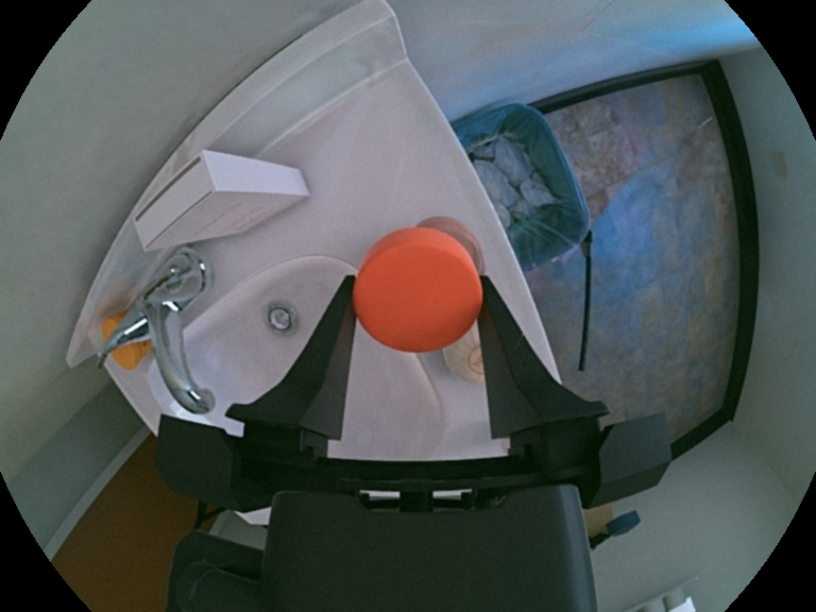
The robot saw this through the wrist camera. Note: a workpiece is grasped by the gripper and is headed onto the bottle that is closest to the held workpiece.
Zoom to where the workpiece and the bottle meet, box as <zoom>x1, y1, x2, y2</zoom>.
<zoom>320, 180, 530, 390</zoom>
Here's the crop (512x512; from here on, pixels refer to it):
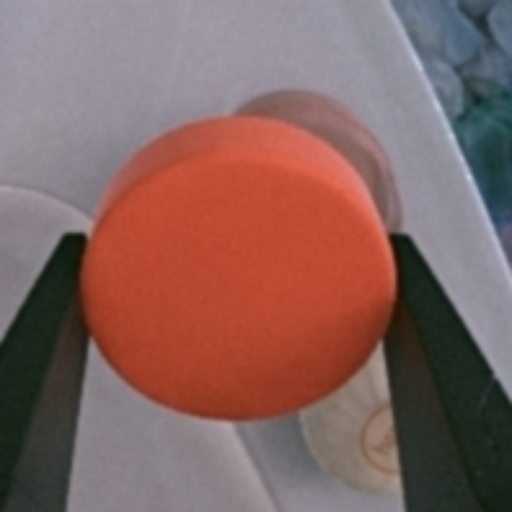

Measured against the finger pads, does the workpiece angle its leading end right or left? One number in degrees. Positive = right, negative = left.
0

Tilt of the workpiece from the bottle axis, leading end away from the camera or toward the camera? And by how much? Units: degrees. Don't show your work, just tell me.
10 degrees toward

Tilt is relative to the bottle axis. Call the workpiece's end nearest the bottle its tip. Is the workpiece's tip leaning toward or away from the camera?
It's leaning toward the camera.

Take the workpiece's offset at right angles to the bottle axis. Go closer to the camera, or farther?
Farther.

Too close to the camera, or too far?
Too close.

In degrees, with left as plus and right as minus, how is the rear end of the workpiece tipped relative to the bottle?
-5°

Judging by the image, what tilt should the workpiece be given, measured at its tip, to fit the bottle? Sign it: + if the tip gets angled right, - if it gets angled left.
5°
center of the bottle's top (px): [297, 224]
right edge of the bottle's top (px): [402, 230]
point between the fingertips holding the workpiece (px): [230, 246]
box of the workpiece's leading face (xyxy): [92, 115, 380, 370]
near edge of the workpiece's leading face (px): [242, 115]
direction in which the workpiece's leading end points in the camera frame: [0.00, -0.53, 0.84]
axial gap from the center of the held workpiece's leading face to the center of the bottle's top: 28.0 mm
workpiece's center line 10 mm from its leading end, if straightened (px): [233, 272]
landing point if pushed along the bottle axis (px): [243, 216]
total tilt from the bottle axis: 11 degrees
